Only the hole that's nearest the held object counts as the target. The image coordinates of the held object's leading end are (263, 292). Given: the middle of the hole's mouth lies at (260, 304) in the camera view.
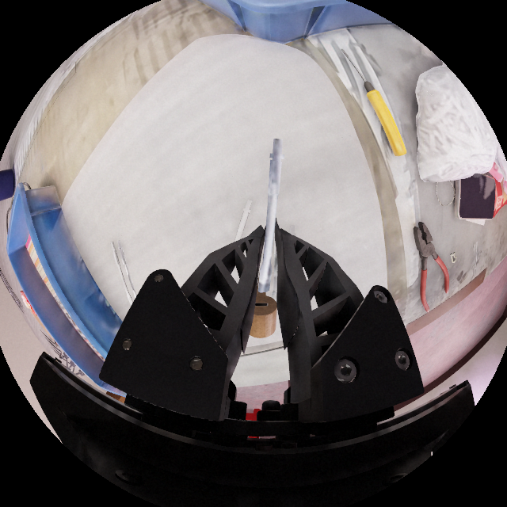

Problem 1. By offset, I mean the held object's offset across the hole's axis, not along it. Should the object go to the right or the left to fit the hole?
It should go to the left.
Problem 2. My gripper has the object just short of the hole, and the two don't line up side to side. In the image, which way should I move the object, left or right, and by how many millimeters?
Left, 2.2 mm
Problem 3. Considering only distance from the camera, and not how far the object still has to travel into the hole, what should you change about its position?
Move it farther from the camera
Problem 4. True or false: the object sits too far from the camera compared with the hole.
False
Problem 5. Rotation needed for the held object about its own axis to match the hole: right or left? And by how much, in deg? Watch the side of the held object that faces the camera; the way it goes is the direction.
Unclear from this view: somewhere between 33.0° left and 3.0° right. I'd look again from closer, or from another side.
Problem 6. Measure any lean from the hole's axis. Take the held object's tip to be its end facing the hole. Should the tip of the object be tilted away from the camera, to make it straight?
No
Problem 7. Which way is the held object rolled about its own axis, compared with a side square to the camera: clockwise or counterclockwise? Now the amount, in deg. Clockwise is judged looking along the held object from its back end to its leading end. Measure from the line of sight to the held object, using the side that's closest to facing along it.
Can't tell exactly from this view: somewhere between 2.0° counterclockwise and 38.0° counterclockwise. I'd look again from closer, or from another side.
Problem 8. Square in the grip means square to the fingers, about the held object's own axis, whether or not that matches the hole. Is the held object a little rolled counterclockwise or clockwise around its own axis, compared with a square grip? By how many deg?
Can't tell exactly from this view: probably between 15.0° clockwise and 21.0° counterclockwise. A closer look or another angle would help.
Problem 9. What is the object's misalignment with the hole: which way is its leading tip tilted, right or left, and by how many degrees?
Left, 4.4 degrees
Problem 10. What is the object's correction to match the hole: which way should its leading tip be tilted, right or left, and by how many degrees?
Right, 4.4 degrees
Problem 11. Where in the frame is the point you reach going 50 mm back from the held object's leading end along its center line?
(270, 221)
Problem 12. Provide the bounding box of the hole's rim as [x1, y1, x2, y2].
[253, 303, 267, 305]
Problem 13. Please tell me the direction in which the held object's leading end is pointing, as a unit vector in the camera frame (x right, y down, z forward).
[-0.05, 0.87, 0.49]
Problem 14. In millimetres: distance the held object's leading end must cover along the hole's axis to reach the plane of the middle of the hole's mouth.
13.1 mm
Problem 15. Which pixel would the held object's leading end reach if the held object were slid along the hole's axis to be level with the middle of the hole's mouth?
(263, 307)
